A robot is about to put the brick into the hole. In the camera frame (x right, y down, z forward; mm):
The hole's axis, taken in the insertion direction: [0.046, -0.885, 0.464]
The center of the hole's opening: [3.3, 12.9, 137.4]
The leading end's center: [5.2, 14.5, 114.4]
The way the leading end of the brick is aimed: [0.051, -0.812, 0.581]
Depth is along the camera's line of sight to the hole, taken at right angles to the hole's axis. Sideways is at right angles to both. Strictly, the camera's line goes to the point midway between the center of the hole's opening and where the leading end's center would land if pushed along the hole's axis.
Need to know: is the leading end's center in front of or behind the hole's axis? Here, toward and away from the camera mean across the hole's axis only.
In front
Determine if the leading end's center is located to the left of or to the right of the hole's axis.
Right
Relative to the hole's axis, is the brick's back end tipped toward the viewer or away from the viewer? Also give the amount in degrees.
Toward, 8°
